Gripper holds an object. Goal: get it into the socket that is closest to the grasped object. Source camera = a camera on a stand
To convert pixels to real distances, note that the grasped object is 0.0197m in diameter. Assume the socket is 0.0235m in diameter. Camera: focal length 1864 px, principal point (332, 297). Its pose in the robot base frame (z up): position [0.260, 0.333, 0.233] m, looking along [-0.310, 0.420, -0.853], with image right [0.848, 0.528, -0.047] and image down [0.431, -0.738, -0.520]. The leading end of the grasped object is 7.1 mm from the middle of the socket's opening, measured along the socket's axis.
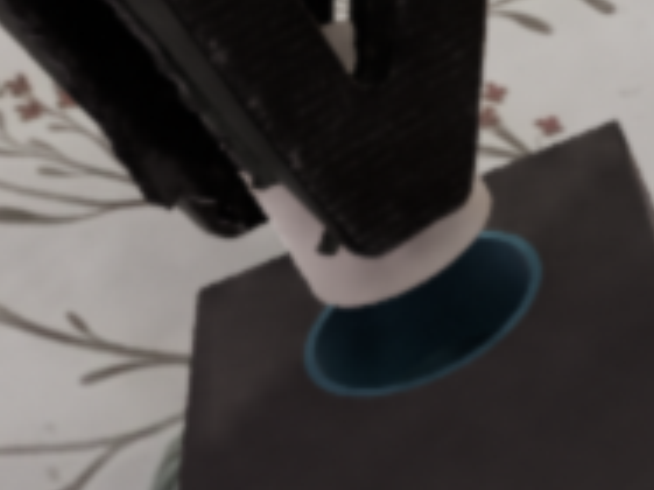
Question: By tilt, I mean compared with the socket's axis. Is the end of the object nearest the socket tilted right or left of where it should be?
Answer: right
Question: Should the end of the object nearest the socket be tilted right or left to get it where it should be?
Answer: left
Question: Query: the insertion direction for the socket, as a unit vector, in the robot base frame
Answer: [0.54, -0.15, -0.83]
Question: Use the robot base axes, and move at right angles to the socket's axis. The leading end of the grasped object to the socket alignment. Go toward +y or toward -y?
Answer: -y
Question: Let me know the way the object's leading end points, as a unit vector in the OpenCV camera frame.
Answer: [0.47, 0.77, 0.44]
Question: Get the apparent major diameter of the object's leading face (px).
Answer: 201 px
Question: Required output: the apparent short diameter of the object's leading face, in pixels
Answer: 87 px
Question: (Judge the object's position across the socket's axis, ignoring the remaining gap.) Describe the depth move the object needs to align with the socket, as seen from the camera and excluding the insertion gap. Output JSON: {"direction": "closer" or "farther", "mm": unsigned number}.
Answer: {"direction": "closer", "mm": 1}
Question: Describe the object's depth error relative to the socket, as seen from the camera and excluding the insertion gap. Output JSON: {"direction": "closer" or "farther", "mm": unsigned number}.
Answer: {"direction": "farther", "mm": 1}
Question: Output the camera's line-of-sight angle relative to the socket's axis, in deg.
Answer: 60°
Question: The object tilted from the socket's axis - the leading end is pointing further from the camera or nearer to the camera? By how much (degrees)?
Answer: nearer, 2°
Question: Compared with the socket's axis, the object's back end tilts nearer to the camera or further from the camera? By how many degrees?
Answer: further, 2°
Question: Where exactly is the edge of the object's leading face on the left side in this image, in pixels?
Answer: (314, 292)
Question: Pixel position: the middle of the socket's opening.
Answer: (420, 310)
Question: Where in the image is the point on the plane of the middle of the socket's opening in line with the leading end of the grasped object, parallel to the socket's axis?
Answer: (429, 298)
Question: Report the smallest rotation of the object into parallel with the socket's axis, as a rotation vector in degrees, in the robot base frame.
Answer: [0, 4, -1]
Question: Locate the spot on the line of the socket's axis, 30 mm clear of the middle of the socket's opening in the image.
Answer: (290, 59)
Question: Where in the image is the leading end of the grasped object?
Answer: (401, 242)
